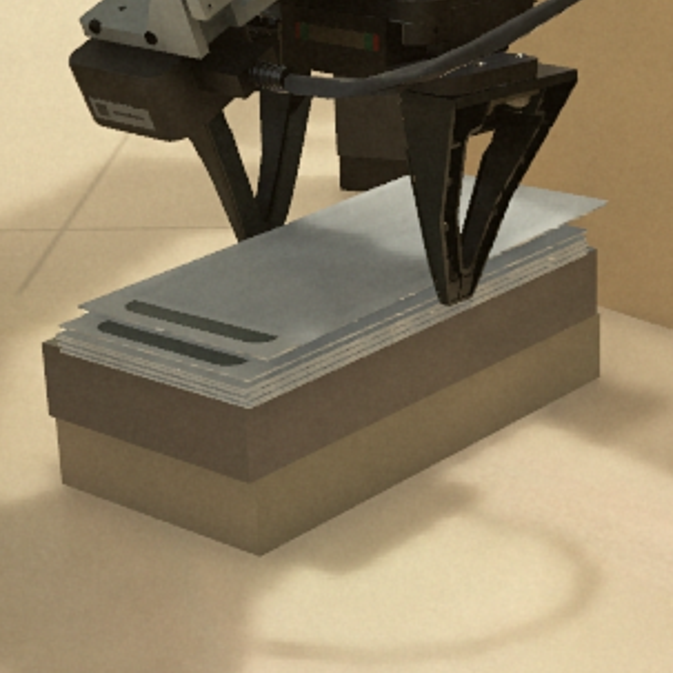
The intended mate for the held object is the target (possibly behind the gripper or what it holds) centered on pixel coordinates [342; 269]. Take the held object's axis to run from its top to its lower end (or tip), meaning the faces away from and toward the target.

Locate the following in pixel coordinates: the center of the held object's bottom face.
x=357, y=254
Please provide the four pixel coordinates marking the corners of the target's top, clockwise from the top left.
x=64, y=317, x=407, y=190, x=589, y=227, x=257, y=373
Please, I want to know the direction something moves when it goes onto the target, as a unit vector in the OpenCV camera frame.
[0.02, 0.94, 0.34]
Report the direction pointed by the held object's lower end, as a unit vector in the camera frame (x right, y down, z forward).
[0.04, 0.93, 0.36]
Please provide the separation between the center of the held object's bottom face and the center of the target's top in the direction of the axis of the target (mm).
5.1 mm
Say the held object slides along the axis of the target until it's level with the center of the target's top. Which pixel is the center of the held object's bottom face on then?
x=357, y=268
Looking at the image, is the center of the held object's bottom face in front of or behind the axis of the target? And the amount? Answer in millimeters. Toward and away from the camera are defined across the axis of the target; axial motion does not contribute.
Unclear from this view: somewhere between 4.0 mm in front and 6.0 mm behind. I'd look again from closer, or from another side.
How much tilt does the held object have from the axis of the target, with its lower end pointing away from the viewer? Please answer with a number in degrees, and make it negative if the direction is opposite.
0.7
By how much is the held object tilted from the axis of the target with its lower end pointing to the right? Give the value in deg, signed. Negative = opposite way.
1.0
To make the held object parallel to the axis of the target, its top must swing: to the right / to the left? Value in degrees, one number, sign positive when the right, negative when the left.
1.0
